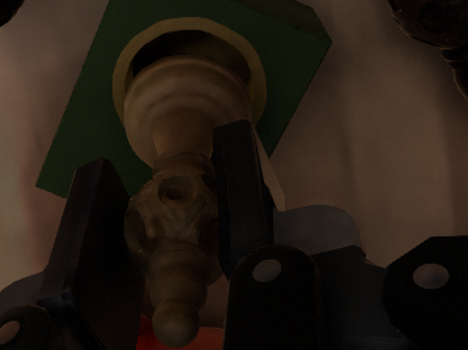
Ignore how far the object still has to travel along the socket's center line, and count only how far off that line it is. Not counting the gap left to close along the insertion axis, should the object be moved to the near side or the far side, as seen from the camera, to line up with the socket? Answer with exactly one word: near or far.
near

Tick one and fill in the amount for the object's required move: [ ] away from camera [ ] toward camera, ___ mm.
Toward camera, 2.9 mm

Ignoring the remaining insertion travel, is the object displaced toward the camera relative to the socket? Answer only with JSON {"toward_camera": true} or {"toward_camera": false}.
{"toward_camera": false}

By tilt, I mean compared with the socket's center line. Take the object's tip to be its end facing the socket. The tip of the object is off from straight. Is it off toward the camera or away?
toward

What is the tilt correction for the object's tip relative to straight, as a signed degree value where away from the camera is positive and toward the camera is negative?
+9°
